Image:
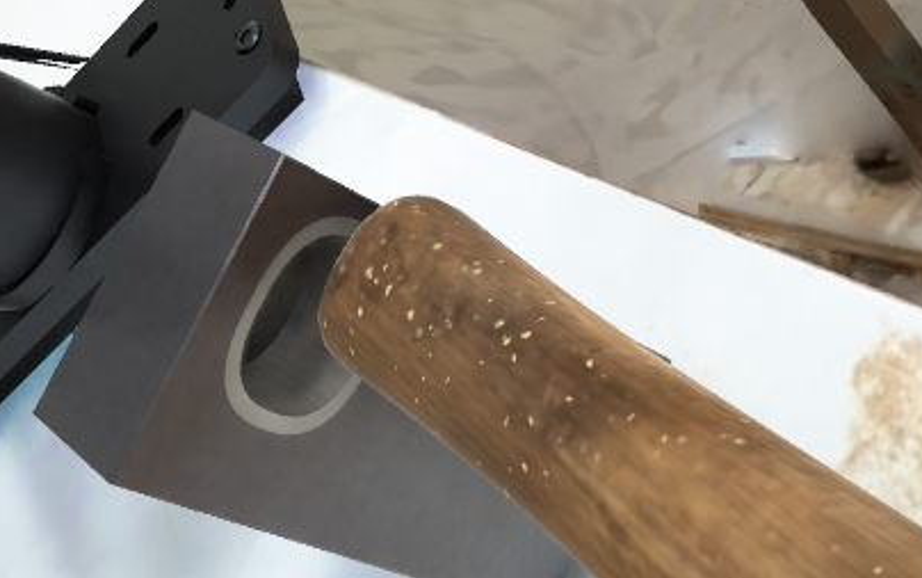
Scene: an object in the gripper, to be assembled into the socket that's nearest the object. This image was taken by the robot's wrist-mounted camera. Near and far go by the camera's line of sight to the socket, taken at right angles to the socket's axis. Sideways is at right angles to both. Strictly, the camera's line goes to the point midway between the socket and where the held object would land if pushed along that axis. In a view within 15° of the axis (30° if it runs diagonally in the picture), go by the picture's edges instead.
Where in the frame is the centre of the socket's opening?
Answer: (316, 326)

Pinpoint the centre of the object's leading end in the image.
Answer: (381, 271)

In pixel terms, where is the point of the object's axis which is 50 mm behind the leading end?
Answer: (546, 400)

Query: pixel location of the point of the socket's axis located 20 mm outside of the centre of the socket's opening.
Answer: (385, 369)

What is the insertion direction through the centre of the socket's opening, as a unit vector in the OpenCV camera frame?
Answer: [-0.62, -0.25, 0.75]

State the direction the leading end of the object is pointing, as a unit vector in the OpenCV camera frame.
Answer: [-0.51, -0.29, 0.81]

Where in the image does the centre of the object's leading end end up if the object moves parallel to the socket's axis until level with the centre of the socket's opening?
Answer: (359, 259)

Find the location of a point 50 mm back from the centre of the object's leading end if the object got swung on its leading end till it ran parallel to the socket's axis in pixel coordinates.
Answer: (583, 380)

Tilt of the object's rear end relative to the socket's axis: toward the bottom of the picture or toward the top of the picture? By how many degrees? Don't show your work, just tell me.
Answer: down, 6°

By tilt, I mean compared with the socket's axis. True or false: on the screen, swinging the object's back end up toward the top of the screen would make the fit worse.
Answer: False

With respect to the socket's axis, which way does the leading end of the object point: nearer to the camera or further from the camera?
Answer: further

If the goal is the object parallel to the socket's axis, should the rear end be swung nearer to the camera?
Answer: no

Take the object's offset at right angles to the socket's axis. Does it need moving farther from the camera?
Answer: No.
